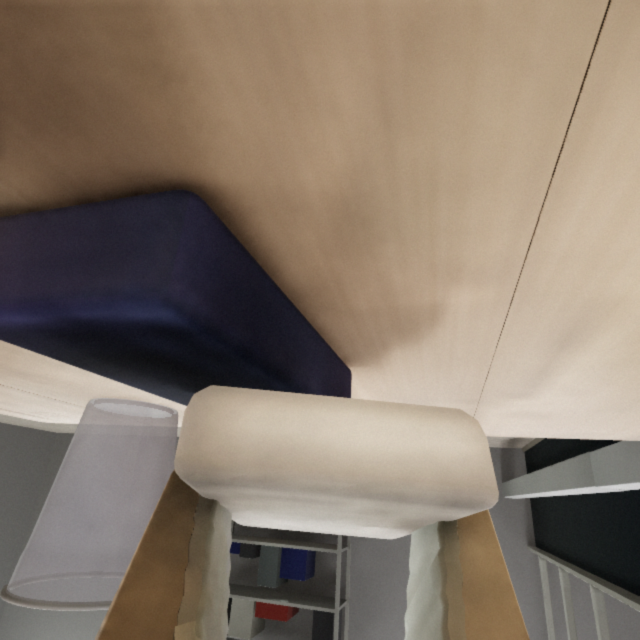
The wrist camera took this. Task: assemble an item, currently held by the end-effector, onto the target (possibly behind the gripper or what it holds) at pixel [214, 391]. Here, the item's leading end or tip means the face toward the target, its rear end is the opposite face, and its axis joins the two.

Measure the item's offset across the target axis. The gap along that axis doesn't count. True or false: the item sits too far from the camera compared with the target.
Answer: False
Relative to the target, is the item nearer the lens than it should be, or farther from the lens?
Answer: Nearer
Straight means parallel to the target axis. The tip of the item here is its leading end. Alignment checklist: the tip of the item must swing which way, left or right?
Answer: left
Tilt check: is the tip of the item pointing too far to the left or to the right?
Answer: right
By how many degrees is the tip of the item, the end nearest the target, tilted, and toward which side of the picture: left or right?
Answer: 2° to the right
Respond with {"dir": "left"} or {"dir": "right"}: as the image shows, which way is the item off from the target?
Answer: {"dir": "right"}
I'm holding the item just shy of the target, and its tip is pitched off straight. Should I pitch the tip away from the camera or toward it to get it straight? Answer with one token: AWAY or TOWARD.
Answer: TOWARD
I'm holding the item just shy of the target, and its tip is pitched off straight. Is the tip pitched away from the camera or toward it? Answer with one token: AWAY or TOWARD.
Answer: AWAY
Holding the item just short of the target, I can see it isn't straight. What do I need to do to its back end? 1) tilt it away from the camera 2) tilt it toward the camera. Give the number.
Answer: 1
